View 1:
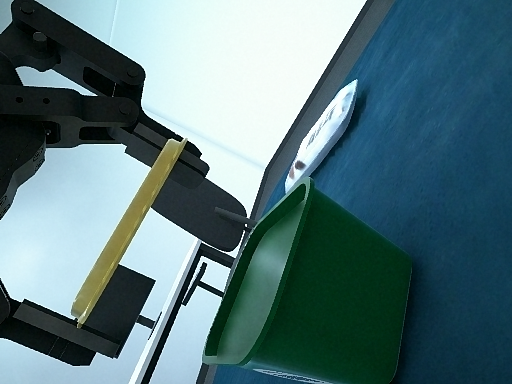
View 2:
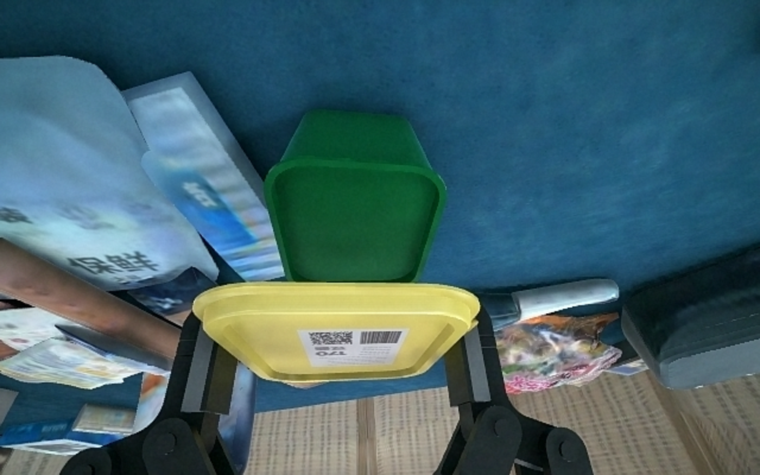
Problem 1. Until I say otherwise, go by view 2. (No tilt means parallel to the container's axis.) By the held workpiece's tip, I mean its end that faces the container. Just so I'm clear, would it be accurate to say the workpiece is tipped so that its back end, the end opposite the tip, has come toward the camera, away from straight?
No
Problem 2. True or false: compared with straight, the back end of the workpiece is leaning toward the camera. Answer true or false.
false
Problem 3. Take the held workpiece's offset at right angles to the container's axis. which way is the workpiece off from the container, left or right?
left
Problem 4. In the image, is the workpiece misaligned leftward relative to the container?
Yes
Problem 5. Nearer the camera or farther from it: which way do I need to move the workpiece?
Farther from it.
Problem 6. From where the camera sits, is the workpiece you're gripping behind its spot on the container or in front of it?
In front
